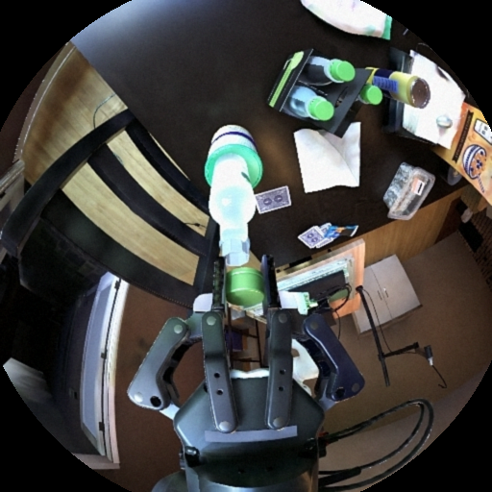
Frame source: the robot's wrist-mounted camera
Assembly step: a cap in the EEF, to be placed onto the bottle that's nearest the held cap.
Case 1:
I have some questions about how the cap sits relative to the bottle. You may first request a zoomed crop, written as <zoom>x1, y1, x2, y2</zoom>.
<zoom>190, 220, 290, 320</zoom>
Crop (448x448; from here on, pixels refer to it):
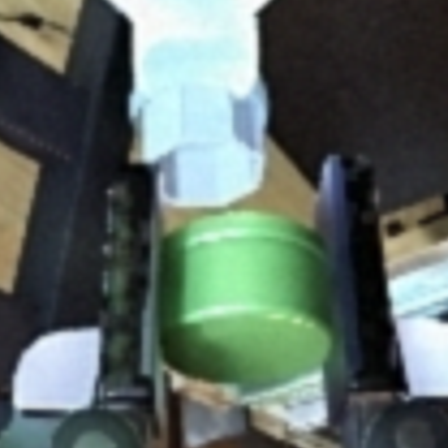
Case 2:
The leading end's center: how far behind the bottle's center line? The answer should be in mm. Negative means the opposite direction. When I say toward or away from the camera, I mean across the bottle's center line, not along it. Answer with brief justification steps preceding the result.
Leading end at [241, 260], bottle at [203, 173]
Gap along the axis ≈ 20.9 mm
Pushed straight on, it lands at [232, 154]
Its miss has a component of 16.4 px toward the viewer
Scale that way ≈ 3.43 px/mm
Offset = 16.4 / 3.43 = 4.8 mm
Final answer: -4.8
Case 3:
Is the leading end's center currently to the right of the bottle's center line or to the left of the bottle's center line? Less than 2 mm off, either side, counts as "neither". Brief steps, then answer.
Leading end at [241, 260], bottle at [203, 173]
Gap along the axis ≈ 20.9 mm
Pushed straight on, it lands at [232, 154]
Its miss has a component of 29.9 px to the right
Scale that way ≈ 5.76 px/mm
Offset = 29.9 / 5.76 = 5.2 mm
Final answer: right
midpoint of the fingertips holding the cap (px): [239, 191]
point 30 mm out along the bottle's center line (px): [214, 328]
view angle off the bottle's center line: 54°
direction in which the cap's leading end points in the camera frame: [-0.03, -0.76, 0.65]
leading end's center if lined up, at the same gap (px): [210, 277]
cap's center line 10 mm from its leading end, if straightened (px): [247, 317]
